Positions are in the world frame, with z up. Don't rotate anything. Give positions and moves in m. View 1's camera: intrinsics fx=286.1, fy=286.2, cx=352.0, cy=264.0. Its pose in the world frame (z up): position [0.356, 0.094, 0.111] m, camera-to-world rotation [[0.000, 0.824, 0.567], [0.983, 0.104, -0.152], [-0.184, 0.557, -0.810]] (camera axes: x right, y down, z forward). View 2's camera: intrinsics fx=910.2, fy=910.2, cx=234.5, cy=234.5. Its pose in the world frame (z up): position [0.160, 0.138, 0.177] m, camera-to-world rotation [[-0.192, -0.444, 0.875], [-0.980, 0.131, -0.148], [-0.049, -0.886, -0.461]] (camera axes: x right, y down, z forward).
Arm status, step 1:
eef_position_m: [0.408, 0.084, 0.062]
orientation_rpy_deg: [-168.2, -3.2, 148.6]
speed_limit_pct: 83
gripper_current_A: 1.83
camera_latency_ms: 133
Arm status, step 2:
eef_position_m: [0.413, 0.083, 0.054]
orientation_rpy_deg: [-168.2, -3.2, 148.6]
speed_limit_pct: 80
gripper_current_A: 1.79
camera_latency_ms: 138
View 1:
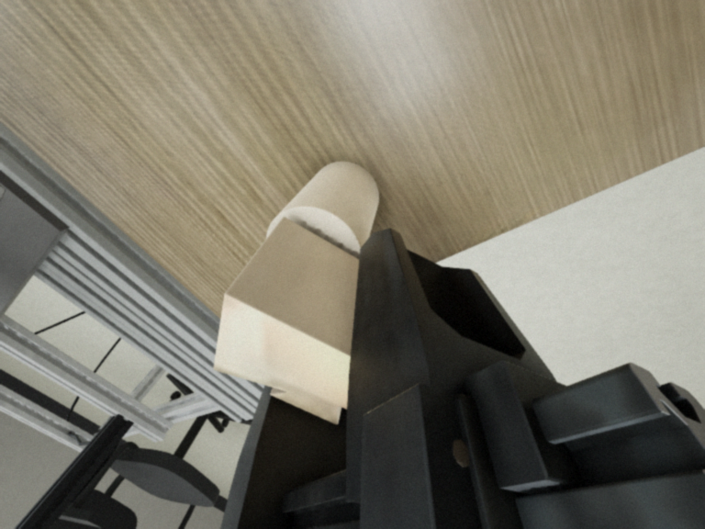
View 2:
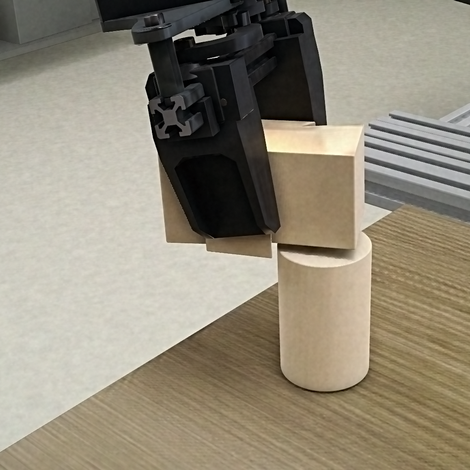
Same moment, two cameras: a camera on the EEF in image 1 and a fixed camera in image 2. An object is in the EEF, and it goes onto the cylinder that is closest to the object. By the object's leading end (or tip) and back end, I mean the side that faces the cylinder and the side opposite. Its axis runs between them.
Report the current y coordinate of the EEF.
0.083
